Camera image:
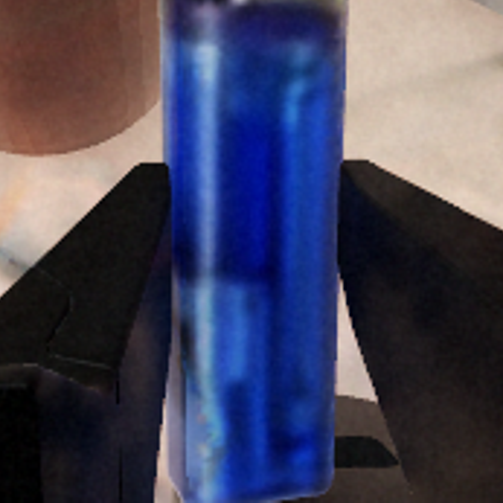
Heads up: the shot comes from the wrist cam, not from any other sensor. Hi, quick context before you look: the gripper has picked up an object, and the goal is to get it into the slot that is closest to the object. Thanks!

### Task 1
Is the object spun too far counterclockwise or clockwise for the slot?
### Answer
Counterclockwise

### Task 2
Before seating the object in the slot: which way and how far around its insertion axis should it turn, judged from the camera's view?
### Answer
clockwise 11°

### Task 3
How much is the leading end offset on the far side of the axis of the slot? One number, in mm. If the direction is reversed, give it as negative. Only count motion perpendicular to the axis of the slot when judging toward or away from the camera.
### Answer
-15.9

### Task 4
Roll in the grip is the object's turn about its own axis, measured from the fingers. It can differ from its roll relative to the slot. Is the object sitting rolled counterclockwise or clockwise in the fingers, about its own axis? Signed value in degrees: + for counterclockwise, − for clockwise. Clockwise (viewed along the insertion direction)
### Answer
11

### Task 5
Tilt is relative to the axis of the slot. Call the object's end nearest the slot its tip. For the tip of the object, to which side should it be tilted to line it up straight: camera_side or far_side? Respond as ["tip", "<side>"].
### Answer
["tip", "camera_side"]

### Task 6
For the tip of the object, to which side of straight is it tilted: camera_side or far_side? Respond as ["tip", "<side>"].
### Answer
["tip", "far_side"]

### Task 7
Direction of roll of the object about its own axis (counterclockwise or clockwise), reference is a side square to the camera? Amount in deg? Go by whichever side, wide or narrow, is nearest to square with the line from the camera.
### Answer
18° counterclockwise
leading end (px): (249, 489)
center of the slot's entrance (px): (318, 452)
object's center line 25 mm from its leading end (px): (250, 316)
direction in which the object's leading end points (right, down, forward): [0.01, 0.99, 0.15]
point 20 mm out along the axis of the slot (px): (318, 321)
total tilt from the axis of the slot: 9°
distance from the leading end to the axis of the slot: 18.8 mm
